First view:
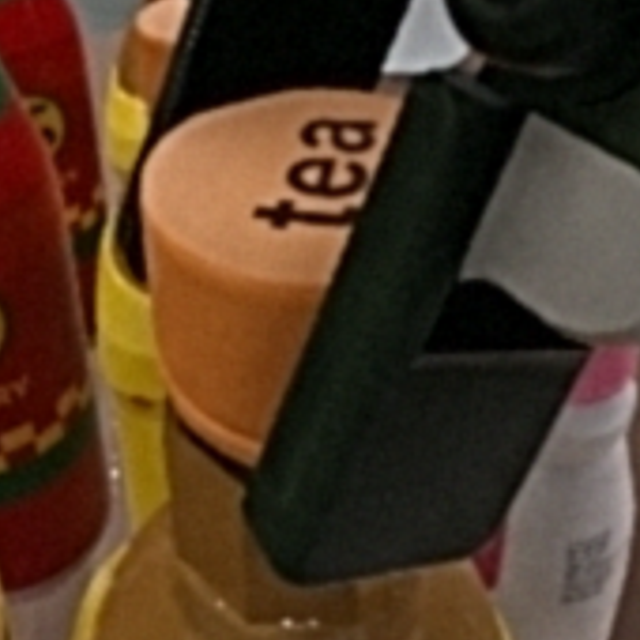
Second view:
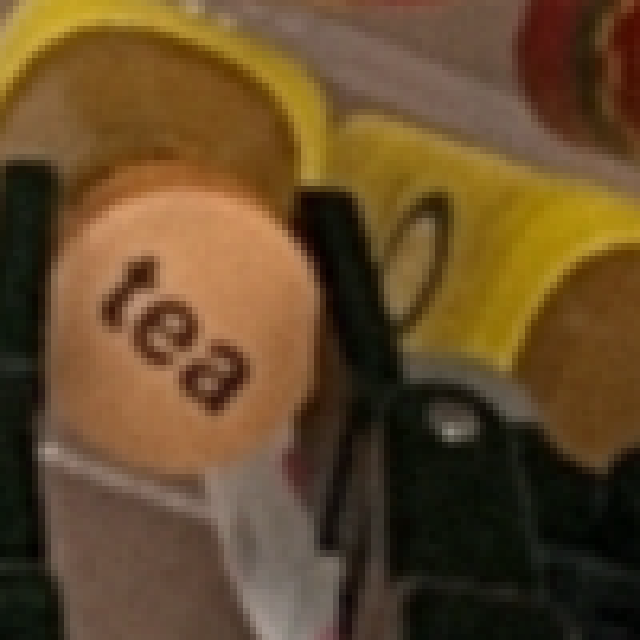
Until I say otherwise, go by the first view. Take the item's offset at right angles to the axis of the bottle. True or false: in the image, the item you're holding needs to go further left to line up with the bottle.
True

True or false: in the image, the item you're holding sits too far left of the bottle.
False

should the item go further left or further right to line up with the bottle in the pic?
further left

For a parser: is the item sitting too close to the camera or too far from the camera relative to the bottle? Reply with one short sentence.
It is too far from the camera.
